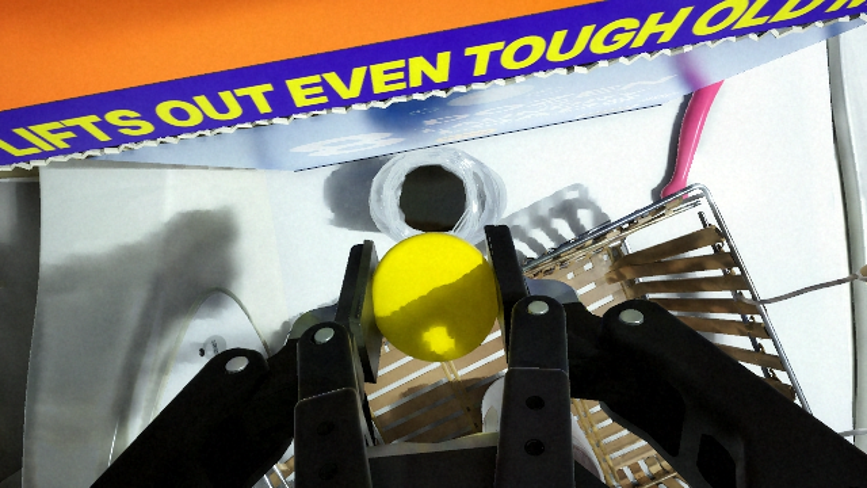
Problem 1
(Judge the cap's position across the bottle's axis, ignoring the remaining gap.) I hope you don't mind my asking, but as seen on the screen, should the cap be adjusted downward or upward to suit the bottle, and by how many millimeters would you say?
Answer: Upward, 26.2 mm
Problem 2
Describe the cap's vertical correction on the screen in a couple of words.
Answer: Move it up
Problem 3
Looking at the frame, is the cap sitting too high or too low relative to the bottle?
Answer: Too low
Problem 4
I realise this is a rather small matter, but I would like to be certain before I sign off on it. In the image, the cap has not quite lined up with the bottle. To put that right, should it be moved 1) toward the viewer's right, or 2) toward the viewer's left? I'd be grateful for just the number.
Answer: 2
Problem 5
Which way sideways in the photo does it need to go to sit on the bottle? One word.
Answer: left
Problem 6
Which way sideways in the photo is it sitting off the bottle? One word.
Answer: right
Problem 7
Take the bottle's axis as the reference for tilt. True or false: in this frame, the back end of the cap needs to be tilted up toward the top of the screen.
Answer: False
